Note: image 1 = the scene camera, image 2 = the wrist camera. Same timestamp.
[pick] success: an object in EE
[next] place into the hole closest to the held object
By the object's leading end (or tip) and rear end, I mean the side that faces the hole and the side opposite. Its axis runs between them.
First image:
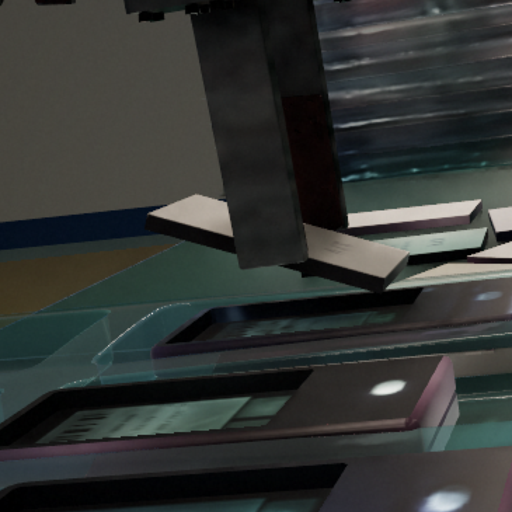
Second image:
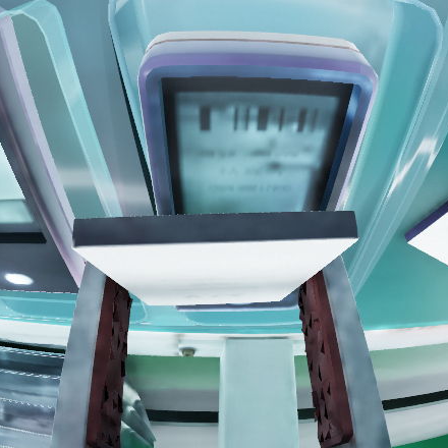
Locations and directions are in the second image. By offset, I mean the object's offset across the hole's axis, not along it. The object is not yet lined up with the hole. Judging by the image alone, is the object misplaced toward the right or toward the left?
Toward the left

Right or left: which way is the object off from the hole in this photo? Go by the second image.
It's off to the left.

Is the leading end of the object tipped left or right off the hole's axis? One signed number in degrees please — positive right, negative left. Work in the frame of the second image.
0

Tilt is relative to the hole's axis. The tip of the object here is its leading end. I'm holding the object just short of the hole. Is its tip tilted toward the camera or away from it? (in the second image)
Toward the camera.

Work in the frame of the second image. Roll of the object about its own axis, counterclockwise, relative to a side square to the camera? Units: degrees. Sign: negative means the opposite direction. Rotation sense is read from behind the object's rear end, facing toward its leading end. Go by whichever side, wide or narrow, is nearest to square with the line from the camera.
-1

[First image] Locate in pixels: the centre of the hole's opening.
[299, 314]

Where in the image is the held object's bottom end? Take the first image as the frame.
[281, 248]

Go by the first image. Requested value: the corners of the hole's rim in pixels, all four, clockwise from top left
[162, 344], [210, 308], [425, 287], [401, 322]

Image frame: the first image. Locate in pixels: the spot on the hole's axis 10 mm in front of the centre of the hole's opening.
[293, 281]

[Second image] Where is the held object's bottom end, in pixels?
[214, 266]

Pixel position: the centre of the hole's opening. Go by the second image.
[252, 195]

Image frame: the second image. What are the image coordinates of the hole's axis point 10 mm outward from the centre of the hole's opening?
[255, 223]

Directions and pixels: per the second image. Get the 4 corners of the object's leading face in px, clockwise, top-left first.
[73, 218], [355, 209], [279, 286], [148, 291]

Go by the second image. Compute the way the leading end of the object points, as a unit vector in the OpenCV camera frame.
[-0.04, -0.95, 0.30]

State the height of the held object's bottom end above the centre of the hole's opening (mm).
22

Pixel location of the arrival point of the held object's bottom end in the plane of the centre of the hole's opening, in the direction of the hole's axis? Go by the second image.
[213, 197]

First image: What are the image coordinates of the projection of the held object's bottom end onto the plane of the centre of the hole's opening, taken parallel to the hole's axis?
[293, 323]

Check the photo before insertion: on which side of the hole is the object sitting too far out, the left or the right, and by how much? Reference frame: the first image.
The left, 2 mm
